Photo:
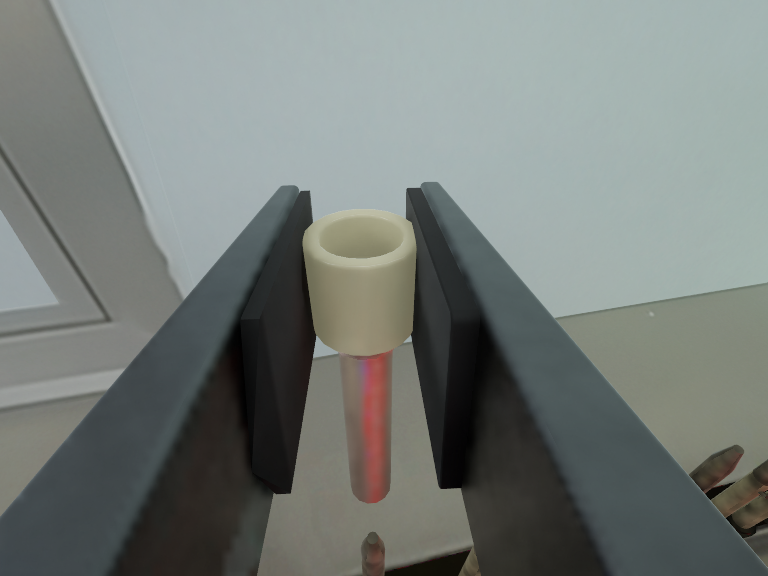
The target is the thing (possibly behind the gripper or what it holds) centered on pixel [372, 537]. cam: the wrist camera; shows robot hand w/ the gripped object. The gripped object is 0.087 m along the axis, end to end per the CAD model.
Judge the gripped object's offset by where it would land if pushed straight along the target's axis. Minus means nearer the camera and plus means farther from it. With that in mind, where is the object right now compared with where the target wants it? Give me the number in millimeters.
+4.6 mm

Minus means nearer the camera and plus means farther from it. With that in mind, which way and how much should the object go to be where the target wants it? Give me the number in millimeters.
-4.6 mm

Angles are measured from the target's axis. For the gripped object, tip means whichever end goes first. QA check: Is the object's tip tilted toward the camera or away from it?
The tip is tilted 6° toward the camera.

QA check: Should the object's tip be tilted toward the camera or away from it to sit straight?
The tip should be tilted 6° away from the camera.

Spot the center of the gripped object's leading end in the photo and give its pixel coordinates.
x=370, y=483

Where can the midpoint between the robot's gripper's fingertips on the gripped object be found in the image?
x=362, y=249

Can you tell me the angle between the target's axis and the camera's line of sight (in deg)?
17°

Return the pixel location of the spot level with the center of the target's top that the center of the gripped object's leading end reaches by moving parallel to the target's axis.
x=371, y=523

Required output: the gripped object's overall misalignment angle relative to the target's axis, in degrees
6°
